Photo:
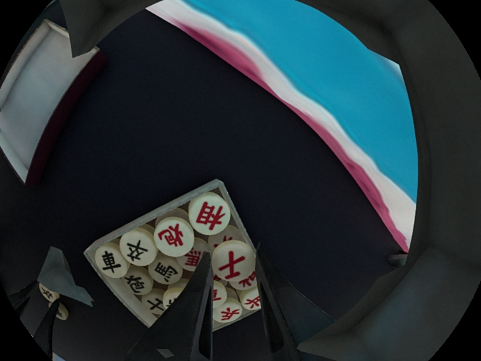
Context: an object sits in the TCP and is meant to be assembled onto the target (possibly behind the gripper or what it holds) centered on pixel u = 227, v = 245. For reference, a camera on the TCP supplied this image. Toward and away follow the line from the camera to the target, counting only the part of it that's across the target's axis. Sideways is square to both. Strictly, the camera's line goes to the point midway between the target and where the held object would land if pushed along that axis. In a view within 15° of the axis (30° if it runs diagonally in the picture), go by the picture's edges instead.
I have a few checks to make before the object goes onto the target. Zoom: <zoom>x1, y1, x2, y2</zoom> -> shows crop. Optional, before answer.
<zoom>180, 200, 280, 300</zoom>
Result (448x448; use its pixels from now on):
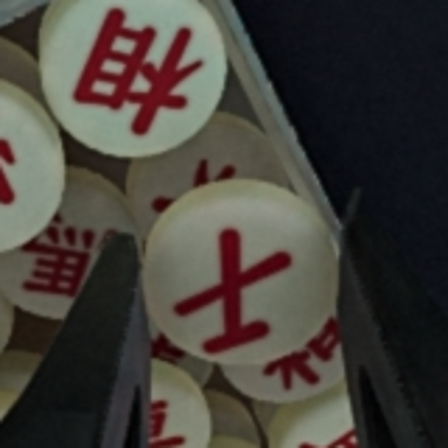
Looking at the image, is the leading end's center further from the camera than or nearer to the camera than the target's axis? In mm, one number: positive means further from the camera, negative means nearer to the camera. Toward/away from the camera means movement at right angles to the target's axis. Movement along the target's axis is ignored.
0
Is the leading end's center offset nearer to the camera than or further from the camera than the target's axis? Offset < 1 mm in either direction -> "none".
none
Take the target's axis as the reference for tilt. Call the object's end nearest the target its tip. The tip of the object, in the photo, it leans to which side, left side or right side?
right
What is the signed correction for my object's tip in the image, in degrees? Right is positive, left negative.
-10.7°
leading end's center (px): (239, 259)
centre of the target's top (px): (213, 201)
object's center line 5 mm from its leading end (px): (240, 276)
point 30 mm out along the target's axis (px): (263, 297)
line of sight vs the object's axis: 27.2°
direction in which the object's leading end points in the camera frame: [-0.06, -0.04, 1.00]
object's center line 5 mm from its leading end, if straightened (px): (248, 277)
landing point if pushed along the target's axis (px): (211, 205)
